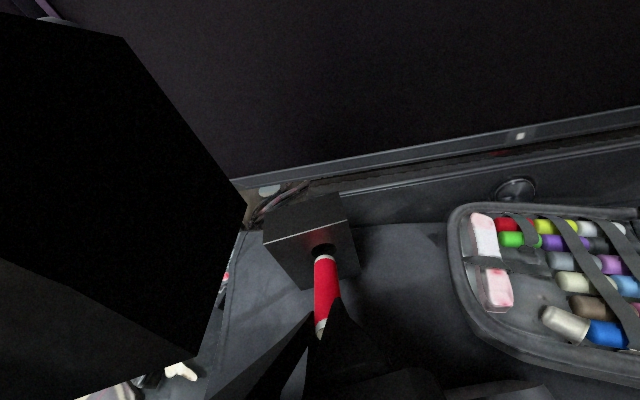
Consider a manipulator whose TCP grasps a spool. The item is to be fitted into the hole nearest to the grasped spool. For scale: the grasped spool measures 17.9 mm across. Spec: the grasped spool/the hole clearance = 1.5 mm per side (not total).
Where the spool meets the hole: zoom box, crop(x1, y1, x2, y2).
crop(250, 220, 380, 350)
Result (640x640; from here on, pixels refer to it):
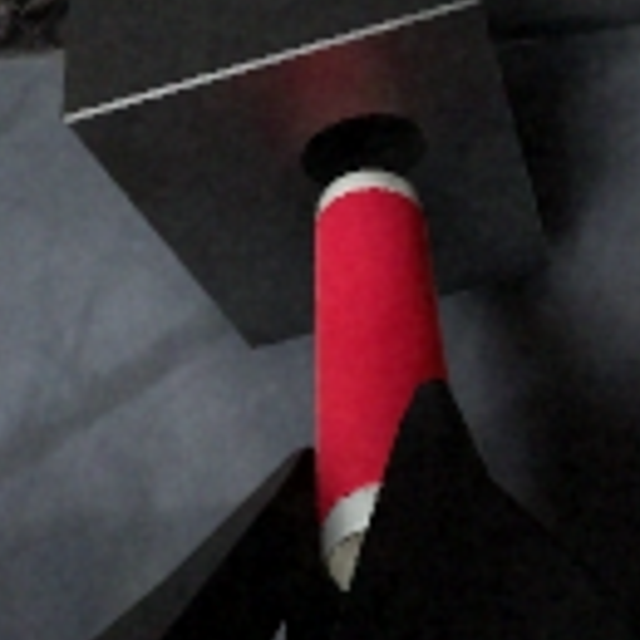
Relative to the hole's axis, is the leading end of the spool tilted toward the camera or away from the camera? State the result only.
Away
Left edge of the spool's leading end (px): (318,215)
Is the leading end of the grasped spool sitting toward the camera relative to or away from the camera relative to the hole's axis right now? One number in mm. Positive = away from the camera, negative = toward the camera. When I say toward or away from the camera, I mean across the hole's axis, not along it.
8.3
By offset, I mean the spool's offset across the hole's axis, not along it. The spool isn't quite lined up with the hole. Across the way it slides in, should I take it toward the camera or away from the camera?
toward
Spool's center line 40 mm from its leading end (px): (385,427)
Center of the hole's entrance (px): (364,153)
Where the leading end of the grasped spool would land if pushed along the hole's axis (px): (364,181)
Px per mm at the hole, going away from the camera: 3.4
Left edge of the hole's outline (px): (301,165)
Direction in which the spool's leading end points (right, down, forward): [-0.03, -0.45, 0.89]
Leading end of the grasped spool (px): (369,208)
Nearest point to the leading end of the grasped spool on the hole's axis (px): (369,180)
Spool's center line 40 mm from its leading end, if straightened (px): (417,467)
